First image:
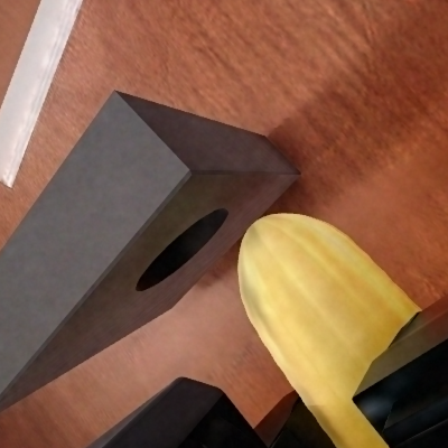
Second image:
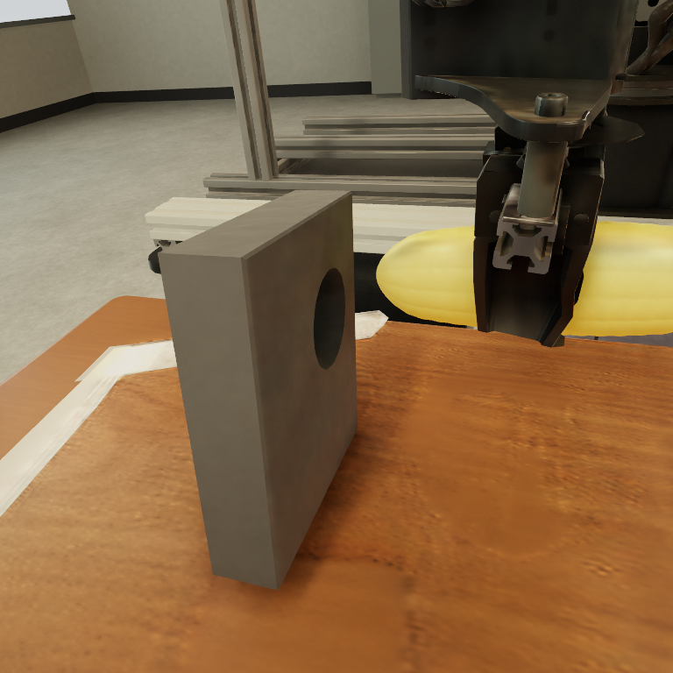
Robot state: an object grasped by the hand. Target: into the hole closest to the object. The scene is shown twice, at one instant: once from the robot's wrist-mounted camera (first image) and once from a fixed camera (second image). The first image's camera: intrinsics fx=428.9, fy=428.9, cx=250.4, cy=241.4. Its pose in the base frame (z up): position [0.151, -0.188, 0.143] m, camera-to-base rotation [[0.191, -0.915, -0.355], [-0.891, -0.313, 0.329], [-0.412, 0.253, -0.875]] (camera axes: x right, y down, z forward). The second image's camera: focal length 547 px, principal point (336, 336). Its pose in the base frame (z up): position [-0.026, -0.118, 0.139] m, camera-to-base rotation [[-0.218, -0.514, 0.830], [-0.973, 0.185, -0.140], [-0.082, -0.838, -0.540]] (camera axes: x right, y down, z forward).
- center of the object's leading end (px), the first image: (254, 223)
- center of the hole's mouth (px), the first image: (184, 249)
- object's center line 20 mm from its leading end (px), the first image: (316, 296)
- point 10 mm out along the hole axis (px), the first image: (211, 279)
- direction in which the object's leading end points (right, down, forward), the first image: [-0.64, -0.76, 0.15]
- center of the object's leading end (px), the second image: (377, 274)
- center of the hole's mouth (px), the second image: (330, 318)
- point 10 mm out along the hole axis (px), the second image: (364, 321)
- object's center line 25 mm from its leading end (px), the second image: (458, 275)
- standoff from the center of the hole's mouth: 9 mm
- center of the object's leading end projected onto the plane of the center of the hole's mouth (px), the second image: (349, 272)
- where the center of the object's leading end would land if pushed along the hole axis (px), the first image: (225, 192)
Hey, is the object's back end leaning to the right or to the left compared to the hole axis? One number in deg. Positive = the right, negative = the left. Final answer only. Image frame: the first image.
-3.3
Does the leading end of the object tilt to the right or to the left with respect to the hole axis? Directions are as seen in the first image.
right
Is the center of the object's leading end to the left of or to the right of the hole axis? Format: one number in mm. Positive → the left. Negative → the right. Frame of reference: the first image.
-16
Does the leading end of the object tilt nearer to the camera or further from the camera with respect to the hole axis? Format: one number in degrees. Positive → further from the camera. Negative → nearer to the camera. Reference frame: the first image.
2.0
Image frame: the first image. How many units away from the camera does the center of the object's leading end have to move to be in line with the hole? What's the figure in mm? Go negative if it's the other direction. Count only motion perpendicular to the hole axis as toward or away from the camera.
15
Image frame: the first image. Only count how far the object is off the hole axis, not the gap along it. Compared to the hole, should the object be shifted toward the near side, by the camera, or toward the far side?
Toward the far side, 15 mm.
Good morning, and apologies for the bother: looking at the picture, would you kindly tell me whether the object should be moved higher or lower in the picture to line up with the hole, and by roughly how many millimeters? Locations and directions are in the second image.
Lower, by 14 mm
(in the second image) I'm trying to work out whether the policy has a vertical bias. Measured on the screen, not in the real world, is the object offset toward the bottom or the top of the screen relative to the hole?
Top
